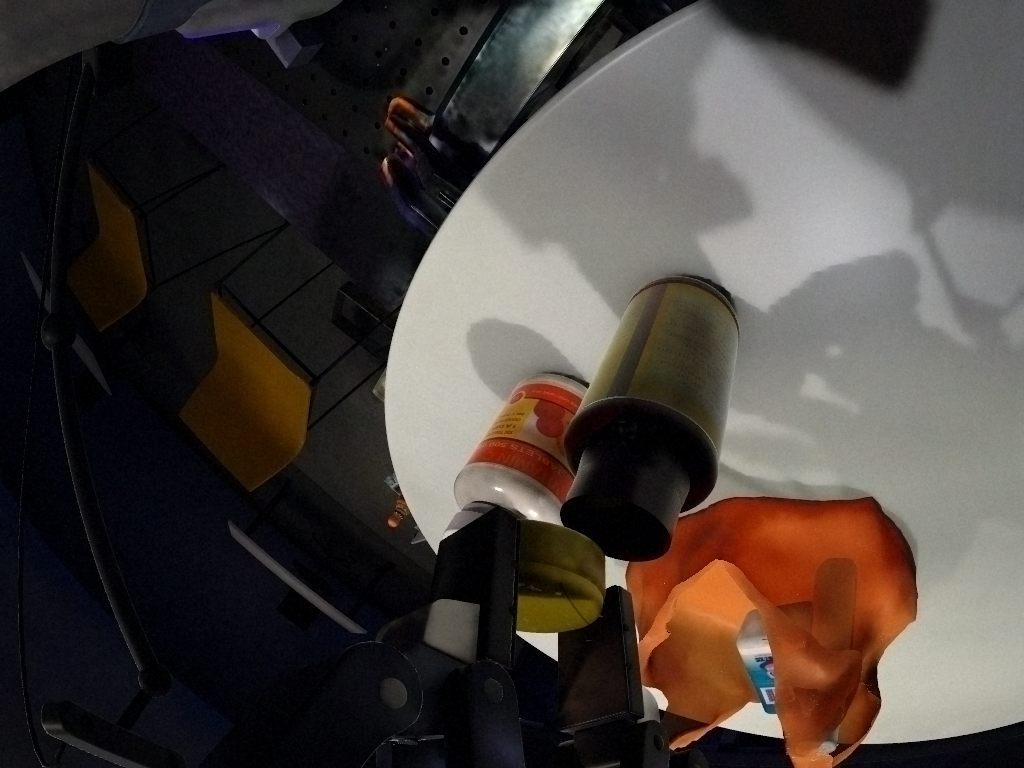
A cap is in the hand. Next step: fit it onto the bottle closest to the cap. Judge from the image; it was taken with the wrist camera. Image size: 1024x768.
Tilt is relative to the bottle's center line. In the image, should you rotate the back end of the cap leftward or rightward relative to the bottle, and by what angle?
Leftward, 16.1°
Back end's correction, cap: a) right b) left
b
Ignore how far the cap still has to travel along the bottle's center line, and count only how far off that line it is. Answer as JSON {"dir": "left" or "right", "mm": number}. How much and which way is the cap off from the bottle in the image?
{"dir": "left", "mm": 18.1}
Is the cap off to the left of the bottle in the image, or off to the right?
It's off to the left.
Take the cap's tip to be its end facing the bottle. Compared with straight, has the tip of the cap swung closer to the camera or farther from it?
farther
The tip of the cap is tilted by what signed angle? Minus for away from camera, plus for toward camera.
-3.4°
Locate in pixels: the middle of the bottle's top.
(614, 531)
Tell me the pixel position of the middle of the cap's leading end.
(530, 558)
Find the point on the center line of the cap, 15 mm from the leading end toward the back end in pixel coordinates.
(522, 609)
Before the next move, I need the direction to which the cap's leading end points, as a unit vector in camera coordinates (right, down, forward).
[0.15, -0.67, 0.73]
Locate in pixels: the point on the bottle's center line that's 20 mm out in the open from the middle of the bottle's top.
(589, 592)
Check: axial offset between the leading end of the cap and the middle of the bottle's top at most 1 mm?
no
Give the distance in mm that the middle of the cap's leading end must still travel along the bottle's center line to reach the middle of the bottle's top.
16.9 mm
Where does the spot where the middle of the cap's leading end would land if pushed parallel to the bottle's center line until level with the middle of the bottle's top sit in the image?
(554, 509)
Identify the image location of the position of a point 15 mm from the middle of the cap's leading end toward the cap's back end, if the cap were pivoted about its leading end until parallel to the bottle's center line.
(506, 605)
